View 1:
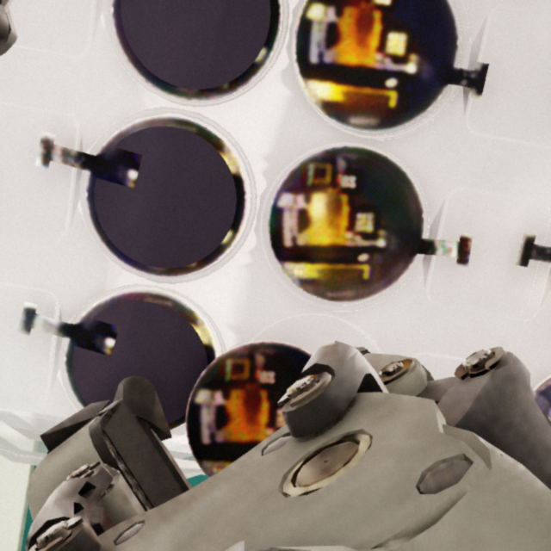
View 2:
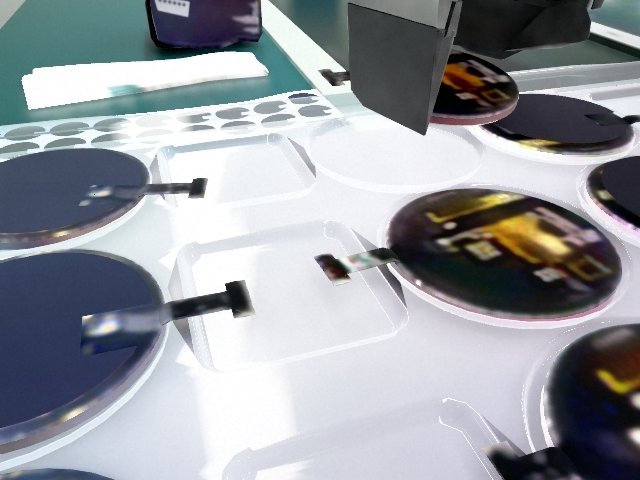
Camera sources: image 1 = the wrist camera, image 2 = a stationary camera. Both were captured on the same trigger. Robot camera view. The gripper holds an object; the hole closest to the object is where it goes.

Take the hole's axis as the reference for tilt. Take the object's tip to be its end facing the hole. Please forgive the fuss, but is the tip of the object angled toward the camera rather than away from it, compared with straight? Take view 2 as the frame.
No
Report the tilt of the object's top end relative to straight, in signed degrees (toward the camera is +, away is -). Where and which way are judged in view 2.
+6°
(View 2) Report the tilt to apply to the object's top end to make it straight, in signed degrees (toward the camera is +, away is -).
-6°
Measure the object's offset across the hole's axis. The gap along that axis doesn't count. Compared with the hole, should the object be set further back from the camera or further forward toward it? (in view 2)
Further forward
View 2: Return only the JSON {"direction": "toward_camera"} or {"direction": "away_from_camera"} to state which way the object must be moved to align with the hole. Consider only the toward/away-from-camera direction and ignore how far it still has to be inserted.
{"direction": "toward_camera"}
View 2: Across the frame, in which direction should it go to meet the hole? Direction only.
left
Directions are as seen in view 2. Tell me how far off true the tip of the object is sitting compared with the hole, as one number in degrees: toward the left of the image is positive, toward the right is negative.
6°
